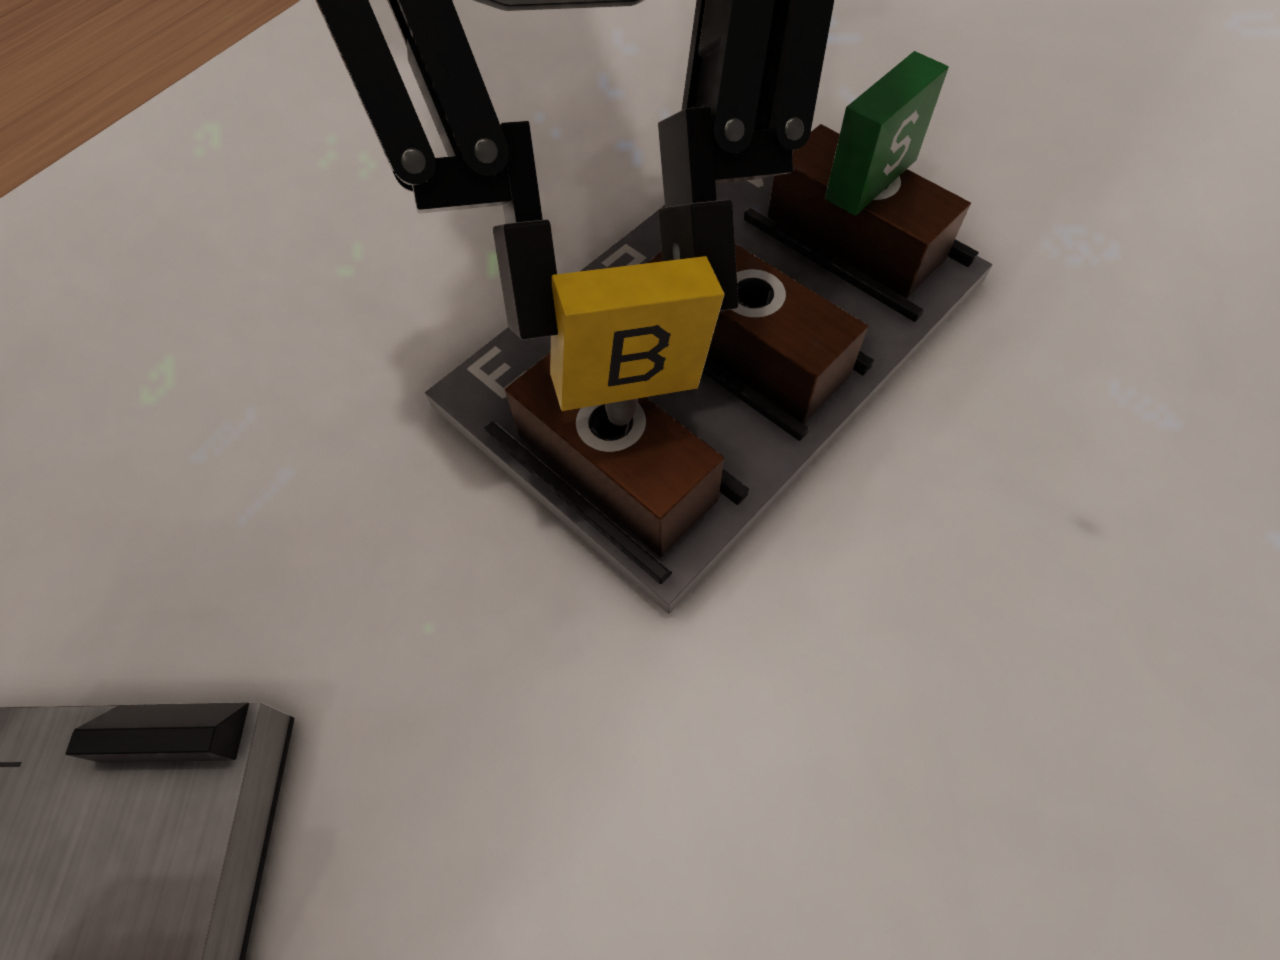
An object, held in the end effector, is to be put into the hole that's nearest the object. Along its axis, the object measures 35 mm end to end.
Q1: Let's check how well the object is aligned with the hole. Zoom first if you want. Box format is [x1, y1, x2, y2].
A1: [540, 280, 710, 450]
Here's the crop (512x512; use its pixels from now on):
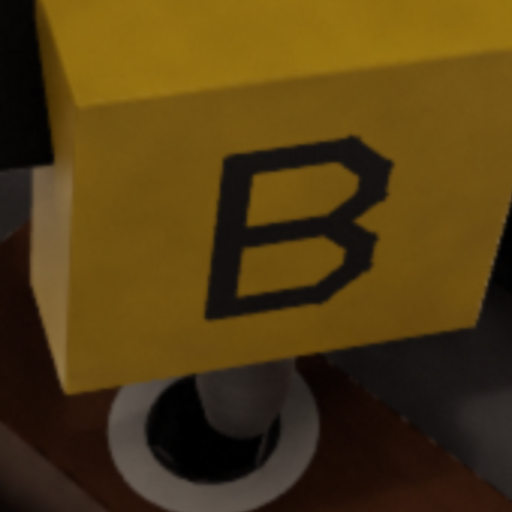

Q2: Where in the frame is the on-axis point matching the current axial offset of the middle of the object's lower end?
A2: (210, 409)

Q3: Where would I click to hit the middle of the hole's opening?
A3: (212, 426)

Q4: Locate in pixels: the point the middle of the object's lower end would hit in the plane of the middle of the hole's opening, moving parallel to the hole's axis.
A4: (240, 430)

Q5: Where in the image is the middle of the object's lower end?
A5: (239, 413)

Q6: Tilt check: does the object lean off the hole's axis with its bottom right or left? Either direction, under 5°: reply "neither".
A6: left

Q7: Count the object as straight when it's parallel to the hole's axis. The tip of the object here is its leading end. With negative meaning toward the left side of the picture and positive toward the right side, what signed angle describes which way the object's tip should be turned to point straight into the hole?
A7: +8°

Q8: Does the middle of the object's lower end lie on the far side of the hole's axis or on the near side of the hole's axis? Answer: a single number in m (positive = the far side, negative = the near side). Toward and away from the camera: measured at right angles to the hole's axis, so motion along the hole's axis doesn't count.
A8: -0.001

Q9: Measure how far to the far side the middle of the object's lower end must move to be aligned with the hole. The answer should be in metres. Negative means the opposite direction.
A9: 0.001

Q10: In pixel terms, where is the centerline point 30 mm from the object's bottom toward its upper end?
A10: (288, 80)

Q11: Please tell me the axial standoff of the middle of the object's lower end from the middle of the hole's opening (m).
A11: 0.002 m

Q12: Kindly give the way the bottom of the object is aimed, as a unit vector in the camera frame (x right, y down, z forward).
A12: [-0.11, 0.53, 0.84]

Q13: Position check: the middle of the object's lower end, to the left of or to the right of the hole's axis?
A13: right

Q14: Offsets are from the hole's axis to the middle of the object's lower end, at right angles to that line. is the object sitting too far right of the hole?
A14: yes

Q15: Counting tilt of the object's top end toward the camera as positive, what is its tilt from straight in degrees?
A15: -2°
